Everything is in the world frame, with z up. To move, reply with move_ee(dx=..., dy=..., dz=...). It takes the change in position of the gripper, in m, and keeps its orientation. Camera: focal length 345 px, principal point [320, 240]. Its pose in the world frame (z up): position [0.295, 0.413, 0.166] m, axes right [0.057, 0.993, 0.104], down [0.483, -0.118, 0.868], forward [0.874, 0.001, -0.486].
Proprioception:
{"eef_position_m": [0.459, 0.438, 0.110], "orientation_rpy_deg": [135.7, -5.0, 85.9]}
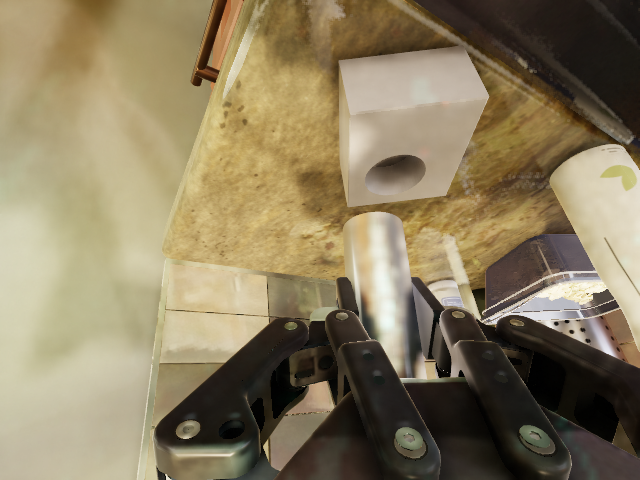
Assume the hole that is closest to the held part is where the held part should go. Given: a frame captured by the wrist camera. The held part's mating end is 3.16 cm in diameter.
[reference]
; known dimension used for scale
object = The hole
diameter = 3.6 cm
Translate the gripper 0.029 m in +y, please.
move_ee(dx=0.000, dy=0.029, dz=0.000)
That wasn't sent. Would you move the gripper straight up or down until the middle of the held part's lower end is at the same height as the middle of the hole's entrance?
move_ee(dx=0.000, dy=0.000, dz=-0.035)
